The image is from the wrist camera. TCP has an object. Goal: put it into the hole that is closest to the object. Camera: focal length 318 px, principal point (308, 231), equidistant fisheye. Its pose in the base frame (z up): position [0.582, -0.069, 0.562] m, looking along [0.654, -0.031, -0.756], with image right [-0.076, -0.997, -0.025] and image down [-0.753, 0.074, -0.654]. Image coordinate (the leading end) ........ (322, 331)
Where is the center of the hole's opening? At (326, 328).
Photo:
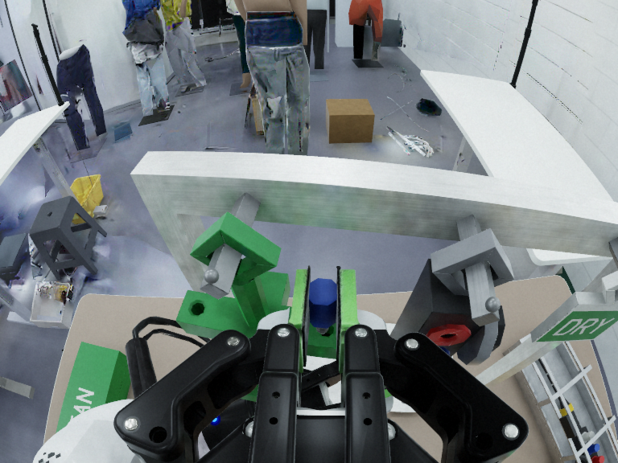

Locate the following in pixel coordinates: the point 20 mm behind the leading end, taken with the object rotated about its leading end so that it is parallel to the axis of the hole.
(322, 316)
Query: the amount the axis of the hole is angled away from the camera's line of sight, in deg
23.4
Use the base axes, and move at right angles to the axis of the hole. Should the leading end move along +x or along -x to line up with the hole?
+x
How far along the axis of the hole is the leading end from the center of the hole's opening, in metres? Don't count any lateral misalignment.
0.0112 m
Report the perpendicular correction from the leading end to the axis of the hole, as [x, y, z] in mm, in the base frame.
[6.3, -3.1, 0.0]
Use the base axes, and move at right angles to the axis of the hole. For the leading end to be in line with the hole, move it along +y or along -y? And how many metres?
0.0031 m -y
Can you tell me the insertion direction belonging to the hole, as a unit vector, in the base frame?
[0.00, 0.00, -1.00]
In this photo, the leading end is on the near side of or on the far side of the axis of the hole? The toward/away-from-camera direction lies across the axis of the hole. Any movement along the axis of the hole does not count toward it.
near side
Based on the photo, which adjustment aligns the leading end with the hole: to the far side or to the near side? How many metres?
0.0067 m to the far side
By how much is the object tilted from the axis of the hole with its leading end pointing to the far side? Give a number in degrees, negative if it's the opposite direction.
-6.9
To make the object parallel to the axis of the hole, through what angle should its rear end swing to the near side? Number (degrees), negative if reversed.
+6.9
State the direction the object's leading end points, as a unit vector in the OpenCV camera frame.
[0.03, 0.74, 0.67]
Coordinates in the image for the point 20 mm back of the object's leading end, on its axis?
(322, 312)
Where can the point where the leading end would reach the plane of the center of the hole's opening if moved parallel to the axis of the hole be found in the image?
(322, 338)
